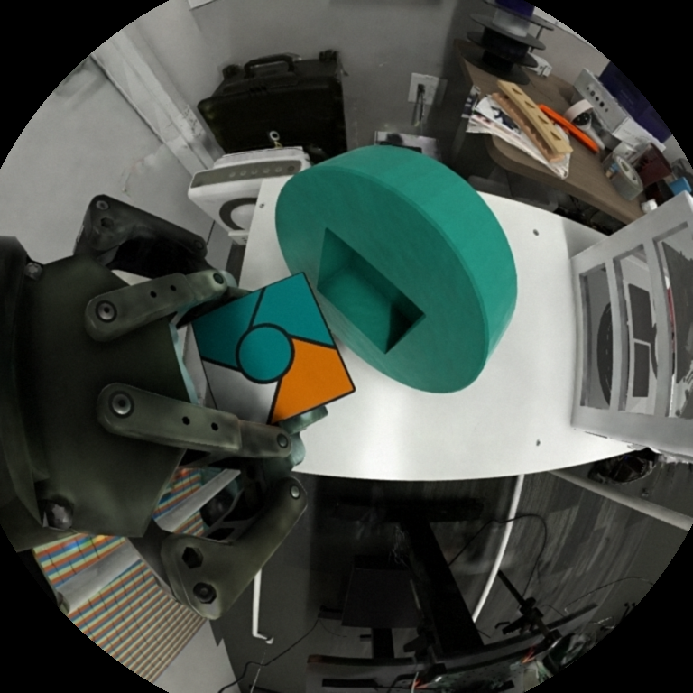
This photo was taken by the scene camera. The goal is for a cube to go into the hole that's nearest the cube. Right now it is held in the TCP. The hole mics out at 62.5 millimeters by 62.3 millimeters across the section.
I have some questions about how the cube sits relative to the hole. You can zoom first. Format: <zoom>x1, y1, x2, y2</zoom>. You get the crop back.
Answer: <zoom>180, 170, 590, 580</zoom>
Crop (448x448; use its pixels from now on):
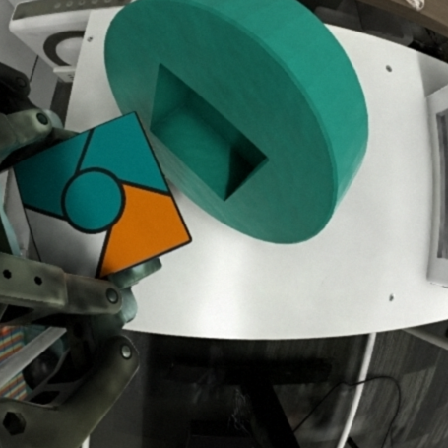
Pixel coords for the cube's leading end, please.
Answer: (163, 188)
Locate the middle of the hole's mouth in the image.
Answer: (197, 141)
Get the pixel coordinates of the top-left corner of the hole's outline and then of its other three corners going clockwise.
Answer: (159, 61), (270, 159), (224, 201), (149, 130)
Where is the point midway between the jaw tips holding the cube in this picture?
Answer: (122, 208)
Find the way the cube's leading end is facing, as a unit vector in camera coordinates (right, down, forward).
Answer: [0.91, -0.38, 0.13]
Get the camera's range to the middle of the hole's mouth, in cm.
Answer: 14.6 cm
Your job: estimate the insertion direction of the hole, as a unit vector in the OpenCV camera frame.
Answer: [0.68, -0.66, 0.32]
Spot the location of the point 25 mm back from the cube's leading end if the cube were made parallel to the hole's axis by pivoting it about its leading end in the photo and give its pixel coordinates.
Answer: (125, 224)
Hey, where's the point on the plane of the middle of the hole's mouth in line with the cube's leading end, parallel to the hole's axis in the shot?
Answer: (202, 152)
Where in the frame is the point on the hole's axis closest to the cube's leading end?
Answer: (156, 177)
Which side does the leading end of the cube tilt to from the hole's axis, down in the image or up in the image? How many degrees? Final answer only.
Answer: 20 degrees down
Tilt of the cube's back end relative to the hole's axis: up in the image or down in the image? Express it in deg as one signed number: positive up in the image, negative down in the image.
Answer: 20
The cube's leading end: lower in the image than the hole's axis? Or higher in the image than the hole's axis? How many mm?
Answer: 6 mm lower
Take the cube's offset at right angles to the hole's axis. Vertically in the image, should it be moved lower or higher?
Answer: Higher
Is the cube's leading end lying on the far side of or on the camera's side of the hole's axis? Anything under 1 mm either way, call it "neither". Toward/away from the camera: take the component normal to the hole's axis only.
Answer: far side
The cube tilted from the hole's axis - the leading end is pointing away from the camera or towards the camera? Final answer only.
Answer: towards
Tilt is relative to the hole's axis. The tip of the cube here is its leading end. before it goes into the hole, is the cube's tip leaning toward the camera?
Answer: yes
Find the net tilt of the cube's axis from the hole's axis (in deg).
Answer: 24
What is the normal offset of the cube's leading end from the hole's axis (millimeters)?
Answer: 7
